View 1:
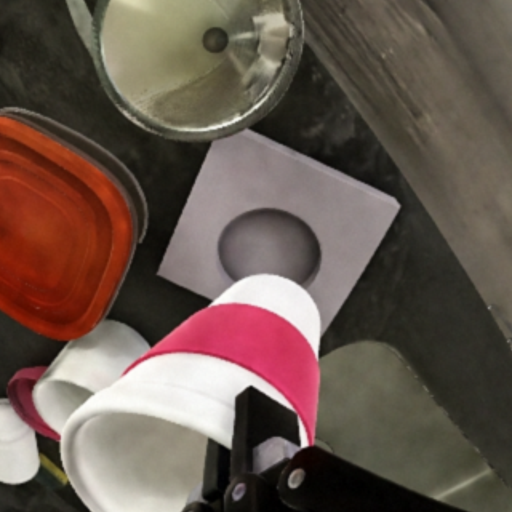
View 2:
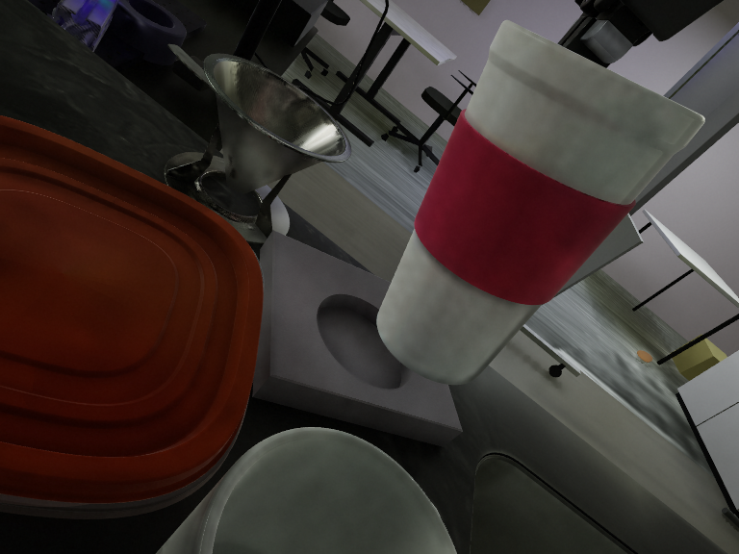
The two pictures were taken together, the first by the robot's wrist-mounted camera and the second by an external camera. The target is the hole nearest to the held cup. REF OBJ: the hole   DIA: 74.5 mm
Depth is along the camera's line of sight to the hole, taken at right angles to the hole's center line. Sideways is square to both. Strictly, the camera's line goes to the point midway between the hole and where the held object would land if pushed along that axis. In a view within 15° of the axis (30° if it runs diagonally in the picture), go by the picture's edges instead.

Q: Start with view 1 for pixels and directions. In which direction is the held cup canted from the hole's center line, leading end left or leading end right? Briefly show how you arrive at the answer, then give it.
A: Leading end at x=268, y=321
50 mm back along its center line: x=249, y=358
If it were straight, that would be at x=263, y=371
The difference has a component of 15.7 px left
At about 1.83 px/mm, that's 15.7 / 1.83 = 8.6 mm
Its back end leans asin(8.6 / 50) = 10° that way, so its leading end points right
=> right
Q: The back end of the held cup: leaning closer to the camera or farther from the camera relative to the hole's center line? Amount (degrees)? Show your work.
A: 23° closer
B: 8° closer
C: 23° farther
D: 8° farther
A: Leading end at x=268, y=321
50 mm back along its center line: x=249, y=358
If it were straight, that would be at x=263, y=371
The difference has a component of 9.4 px closer to the camera
At about 1.34 px/mm, that's 9.4 / 1.34 = 7.0 mm
Its back end leans asin(7.0 / 50) = 8° that way, so its leading end points farther from the camera
=> B
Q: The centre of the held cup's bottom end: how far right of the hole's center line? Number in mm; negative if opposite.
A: 5.3
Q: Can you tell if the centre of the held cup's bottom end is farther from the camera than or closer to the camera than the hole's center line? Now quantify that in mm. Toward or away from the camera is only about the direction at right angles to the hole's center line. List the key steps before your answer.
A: View 1: leading end at x=268, y=321, hole at x=267, y=258
View 2: leading end at x=429, y=340, hole at x=367, y=338
Let g be the gap along the axis, d the offset away from view 1's camera, and s the offset to the right in view 1
s ≈ 5.3 mm
In view 1 it looks 41.6 mm out along the axis: 0.44 g + 0.9 d - 0.02 s = 41.6
In view 2 it looks 24.0 mm out along the axis: 0.82 g - 0.31 d + 0.48 s = 24.0
Solving: g = 36.9 mm, d = 28.3 mm
=> 28.3 mm farther
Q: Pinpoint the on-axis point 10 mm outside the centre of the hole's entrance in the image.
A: x=266, y=264
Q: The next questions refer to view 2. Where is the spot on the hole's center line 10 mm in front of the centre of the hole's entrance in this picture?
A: x=376, y=329
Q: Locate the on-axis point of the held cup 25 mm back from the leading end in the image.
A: x=449, y=309
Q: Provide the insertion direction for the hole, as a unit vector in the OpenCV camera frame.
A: [-0.57, 0.66, 0.49]
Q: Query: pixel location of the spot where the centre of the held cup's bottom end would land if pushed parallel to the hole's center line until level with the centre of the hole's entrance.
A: x=391, y=376
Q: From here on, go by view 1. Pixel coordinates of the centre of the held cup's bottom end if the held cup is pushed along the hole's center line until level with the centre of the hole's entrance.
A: x=271, y=293
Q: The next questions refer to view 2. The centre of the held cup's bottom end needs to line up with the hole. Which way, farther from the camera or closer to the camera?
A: farther
